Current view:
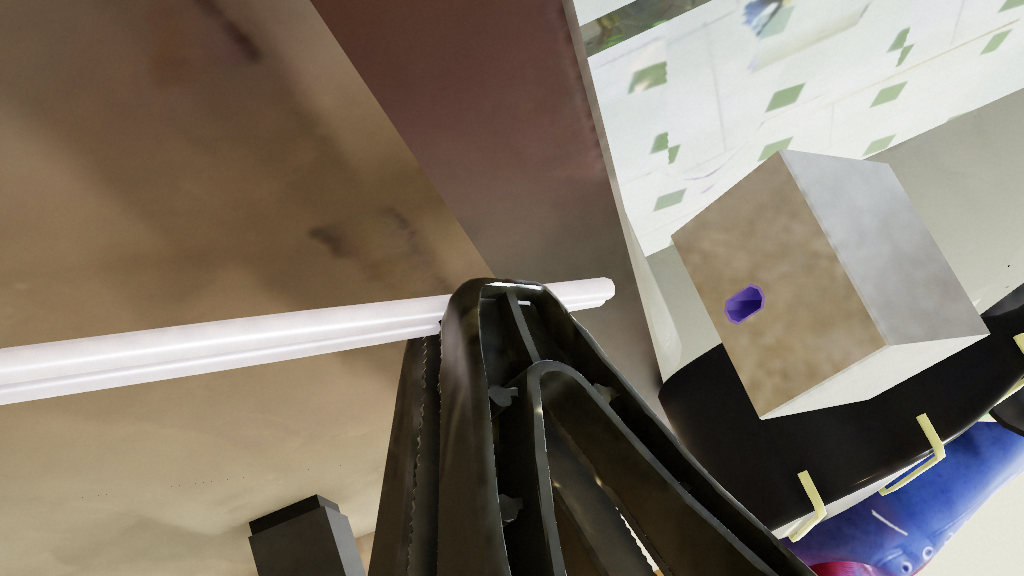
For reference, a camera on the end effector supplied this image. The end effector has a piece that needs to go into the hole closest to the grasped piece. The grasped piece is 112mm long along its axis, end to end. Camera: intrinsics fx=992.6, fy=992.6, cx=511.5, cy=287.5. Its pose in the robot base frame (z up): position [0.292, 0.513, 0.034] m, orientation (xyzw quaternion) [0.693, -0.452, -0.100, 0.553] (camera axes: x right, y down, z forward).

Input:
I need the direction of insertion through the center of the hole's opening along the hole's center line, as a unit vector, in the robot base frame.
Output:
[0.00, -1.00, 0.00]

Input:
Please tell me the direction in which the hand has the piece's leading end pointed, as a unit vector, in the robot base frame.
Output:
[0.00, -1.00, -0.08]

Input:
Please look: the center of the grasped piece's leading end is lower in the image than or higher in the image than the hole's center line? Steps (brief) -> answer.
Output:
Leading end at (602, 291), hole at (744, 304)
Gap along the axis ≈ 32.1 mm
Pushed straight in, it lands at (733, 287)
Its miss has a component of 16.8 px toward the top of the picture
Scale that way ≈ 6.09 px/mm
Offset = 16.8 / 6.09 = 2.8 mm
Answer: Higher

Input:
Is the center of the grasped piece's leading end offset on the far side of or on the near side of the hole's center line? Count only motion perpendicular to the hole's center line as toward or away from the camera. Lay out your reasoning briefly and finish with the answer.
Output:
Leading end at (602, 291), hole at (744, 304)
Gap along the axis ≈ 32.1 mm
Pushed straight in, it lands at (733, 287)
Its miss has a component of 9.9 px to the far side
Scale that way ≈ 5.16 px/mm
Offset = 9.9 / 5.16 = 1.9 mm
Answer: Far side

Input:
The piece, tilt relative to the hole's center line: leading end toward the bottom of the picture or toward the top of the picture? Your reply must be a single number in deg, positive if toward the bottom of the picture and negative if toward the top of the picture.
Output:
-4

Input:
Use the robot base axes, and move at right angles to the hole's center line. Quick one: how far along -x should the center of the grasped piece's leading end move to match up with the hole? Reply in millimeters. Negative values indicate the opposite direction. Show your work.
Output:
Move toward the bottom of the picture ≈ 2.8 mm, along [-0.48, 0.00, 0.88]
Move to the far side ≈ -1.9 mm, along [-0.88, 0.00, -0.48]
x: 2.8 × -0.48 + -1.9 × -0.88 = 0.3 mm
Answer: -0.3

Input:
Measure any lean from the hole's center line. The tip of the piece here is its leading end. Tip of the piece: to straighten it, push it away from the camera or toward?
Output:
Toward

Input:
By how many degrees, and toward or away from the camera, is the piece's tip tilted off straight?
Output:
2 degrees, away from the camera.

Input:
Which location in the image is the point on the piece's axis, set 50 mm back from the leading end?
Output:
(304, 333)
